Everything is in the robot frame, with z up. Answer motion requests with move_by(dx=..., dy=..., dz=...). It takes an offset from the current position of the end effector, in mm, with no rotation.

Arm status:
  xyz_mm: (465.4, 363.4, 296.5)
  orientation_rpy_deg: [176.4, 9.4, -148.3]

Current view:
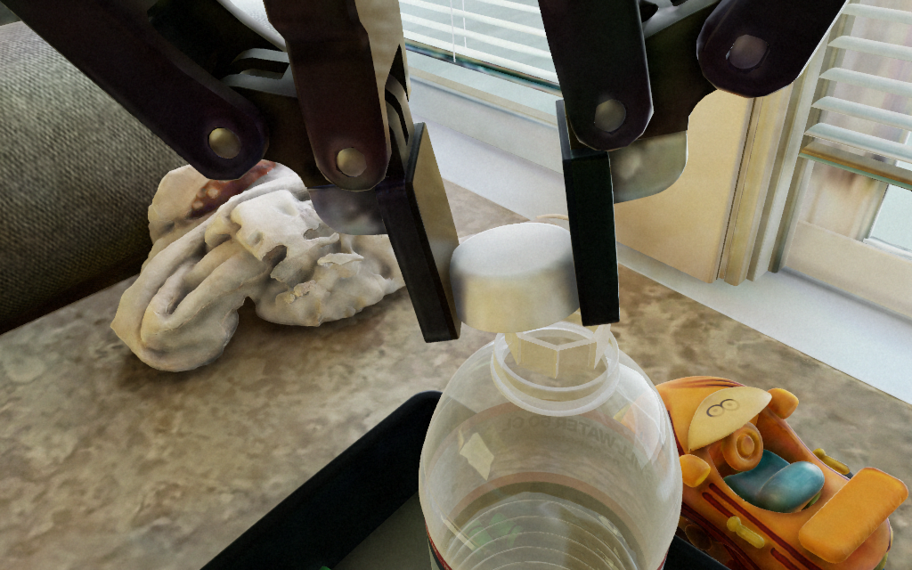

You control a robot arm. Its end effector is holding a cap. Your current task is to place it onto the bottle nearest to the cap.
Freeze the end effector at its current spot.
move_by(dx=0.0, dy=0.0, dz=0.0)
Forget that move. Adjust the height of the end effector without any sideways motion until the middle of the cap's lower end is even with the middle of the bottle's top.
move_by(dx=0.0, dy=0.0, dz=-5.9)
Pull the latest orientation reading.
[176.4, 9.4, -148.3]
